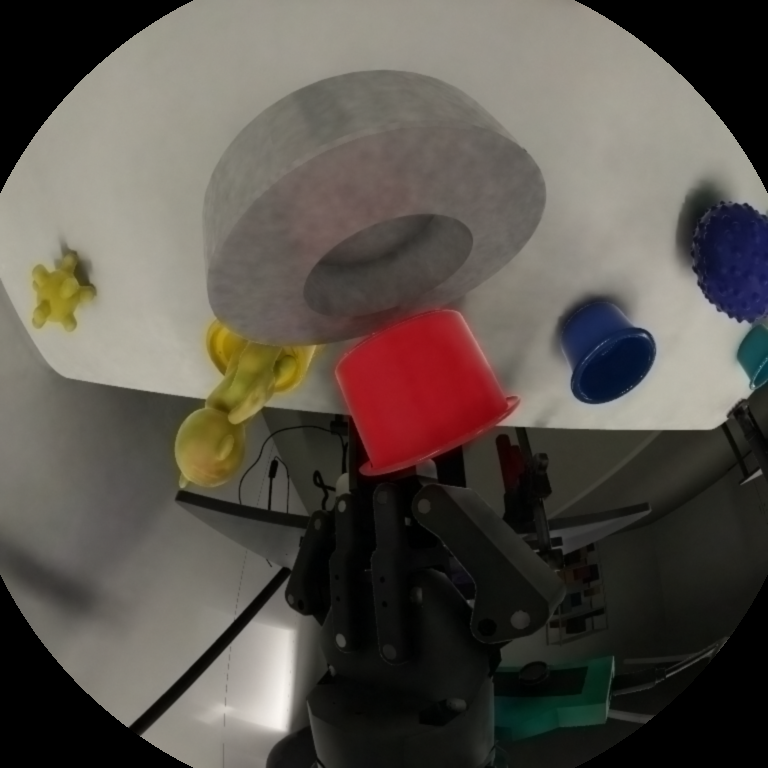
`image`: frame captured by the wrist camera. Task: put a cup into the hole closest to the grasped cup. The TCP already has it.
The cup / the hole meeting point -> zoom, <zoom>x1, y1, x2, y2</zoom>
<zoom>240, 110, 600, 470</zoom>
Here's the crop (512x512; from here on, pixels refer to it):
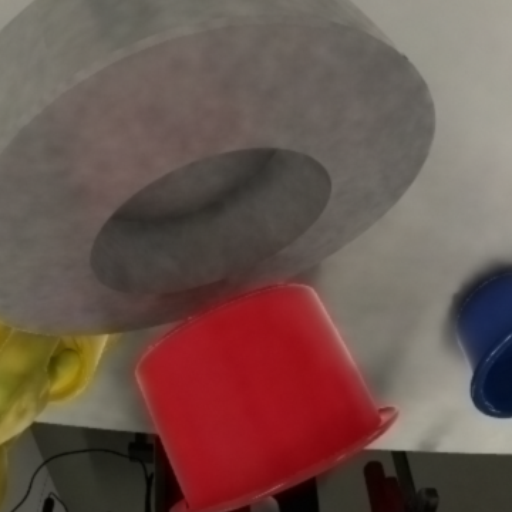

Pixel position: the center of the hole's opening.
(215, 234)

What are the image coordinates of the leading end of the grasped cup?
(223, 328)

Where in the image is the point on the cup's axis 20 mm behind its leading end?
(252, 391)

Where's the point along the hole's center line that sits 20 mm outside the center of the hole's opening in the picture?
(246, 308)

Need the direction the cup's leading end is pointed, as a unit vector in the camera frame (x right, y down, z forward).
[-0.41, -0.90, 0.11]

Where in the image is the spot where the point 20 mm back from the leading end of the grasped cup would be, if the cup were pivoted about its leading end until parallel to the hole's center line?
(247, 393)

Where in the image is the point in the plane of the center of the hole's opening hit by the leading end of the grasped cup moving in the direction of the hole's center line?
(205, 282)

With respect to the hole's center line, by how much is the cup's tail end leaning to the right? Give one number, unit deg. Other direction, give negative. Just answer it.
+4

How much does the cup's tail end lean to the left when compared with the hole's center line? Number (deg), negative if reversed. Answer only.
-4

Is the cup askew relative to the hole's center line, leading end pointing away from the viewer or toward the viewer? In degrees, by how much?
1 degree toward

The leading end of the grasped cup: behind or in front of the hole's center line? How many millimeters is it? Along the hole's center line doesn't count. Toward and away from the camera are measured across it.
27.2 mm behind

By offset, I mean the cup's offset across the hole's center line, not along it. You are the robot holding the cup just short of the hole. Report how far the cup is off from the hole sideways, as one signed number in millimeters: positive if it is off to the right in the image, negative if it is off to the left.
-7.3 mm

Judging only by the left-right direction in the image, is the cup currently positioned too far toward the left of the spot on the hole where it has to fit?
Yes
